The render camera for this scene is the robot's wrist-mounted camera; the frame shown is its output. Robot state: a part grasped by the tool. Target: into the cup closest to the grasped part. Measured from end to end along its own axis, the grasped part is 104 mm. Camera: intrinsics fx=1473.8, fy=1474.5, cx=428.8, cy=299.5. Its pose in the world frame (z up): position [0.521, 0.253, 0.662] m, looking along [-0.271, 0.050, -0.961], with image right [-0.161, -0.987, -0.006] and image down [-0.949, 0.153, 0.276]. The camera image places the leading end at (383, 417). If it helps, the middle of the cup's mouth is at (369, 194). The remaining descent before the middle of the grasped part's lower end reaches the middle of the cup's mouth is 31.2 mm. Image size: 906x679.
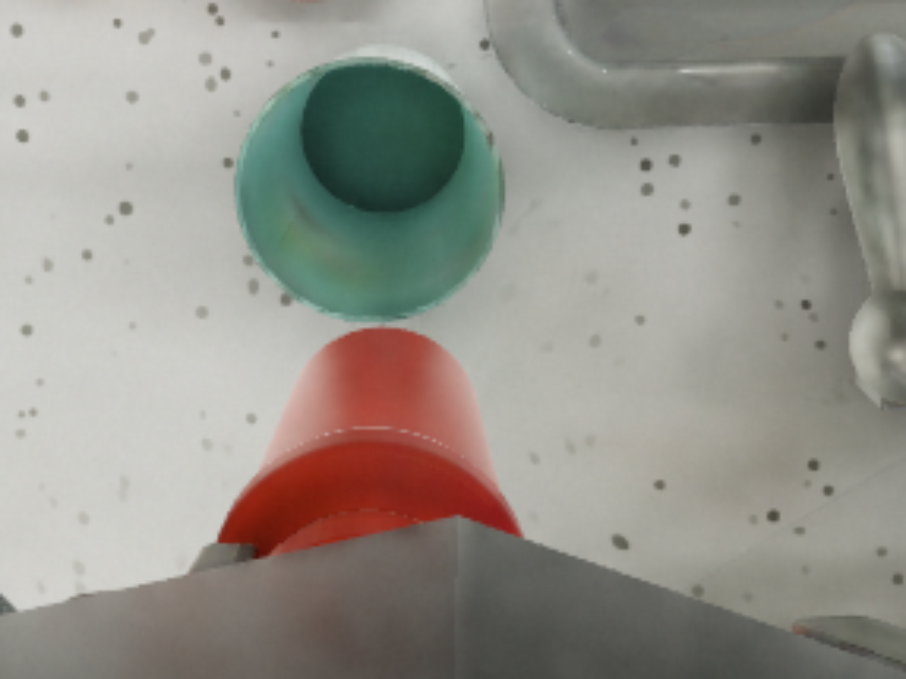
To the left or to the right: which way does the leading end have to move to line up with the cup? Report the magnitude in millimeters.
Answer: left, 7.8 mm
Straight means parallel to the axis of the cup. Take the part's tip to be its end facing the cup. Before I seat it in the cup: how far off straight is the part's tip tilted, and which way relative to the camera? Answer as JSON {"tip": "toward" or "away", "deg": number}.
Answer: {"tip": "away", "deg": 4}
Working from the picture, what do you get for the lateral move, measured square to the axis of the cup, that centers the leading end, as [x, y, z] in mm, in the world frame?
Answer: [30.7, -1.6, 0.0]
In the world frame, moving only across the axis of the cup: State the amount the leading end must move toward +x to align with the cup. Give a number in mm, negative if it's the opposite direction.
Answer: 30.7
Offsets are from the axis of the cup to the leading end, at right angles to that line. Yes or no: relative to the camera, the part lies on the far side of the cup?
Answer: Yes
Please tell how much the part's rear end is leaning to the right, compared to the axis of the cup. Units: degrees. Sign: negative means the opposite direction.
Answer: 0
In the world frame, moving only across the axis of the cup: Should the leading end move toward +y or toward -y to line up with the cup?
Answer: -y
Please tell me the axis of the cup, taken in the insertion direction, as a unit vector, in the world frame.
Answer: [0.00, 0.00, -1.00]
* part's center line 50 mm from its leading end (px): (375, 526)
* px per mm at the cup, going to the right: 5.6
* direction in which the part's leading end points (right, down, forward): [-0.01, -0.20, 0.98]
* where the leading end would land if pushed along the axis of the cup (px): (389, 357)
